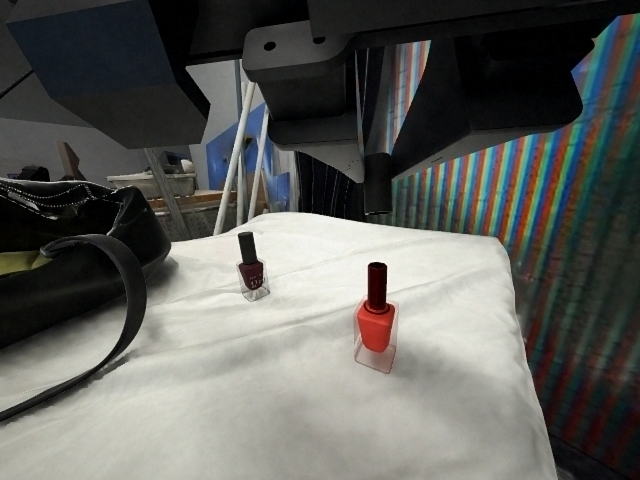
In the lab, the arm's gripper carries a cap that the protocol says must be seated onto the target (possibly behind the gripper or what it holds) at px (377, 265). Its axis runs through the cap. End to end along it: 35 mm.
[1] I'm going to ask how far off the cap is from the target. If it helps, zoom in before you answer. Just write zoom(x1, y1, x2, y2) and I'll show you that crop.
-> zoom(280, 90, 480, 290)
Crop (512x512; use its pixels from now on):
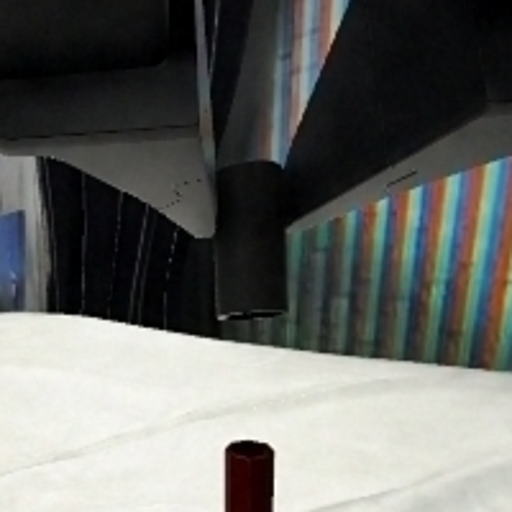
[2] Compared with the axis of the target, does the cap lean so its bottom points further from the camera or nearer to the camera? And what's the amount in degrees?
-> Nearer, 17 deg
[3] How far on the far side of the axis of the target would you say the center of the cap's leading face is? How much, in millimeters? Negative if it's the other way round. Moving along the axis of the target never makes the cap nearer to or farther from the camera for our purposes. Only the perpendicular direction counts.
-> 0.6
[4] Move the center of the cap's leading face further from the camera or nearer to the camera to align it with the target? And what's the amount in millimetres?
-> Nearer, 0.6 mm
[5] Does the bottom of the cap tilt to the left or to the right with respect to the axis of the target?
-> Right
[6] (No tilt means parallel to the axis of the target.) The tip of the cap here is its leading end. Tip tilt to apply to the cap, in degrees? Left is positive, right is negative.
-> +3°
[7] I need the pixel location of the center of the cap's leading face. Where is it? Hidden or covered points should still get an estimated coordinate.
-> (252, 315)
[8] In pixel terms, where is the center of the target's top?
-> (249, 449)
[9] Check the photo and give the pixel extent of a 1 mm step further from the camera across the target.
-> 1.6
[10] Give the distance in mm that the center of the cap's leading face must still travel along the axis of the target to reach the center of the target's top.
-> 35.1 mm
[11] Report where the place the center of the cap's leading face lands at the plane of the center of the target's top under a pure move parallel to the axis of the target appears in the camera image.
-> (249, 448)
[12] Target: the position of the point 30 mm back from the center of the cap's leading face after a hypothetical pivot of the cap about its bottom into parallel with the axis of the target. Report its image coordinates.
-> (255, 184)
